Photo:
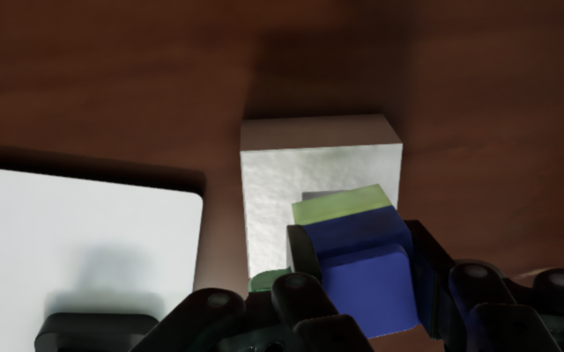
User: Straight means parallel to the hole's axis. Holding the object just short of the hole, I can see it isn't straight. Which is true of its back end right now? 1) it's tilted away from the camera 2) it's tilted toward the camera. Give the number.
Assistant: 2
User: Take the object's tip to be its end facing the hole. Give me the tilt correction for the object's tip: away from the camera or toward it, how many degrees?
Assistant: Toward the camera, 7.3°
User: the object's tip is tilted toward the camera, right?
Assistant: no
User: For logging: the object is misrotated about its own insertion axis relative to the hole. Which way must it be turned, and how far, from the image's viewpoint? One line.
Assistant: clockwise 11.2 degrees
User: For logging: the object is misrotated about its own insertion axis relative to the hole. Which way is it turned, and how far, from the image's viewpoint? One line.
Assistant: counterclockwise 11.2 degrees
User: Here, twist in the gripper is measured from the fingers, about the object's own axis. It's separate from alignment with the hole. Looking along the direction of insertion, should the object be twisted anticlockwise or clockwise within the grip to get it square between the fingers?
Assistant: clockwise
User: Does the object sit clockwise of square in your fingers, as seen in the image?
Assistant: No
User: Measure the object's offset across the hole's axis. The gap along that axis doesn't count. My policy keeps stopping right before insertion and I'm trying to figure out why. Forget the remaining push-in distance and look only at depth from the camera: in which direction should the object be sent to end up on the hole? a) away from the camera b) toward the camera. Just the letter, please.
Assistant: a
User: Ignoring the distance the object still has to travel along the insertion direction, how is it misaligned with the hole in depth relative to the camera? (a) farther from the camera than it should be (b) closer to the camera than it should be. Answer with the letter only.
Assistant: b
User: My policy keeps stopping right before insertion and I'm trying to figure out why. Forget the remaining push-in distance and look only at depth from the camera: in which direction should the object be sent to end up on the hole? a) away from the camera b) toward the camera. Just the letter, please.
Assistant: a
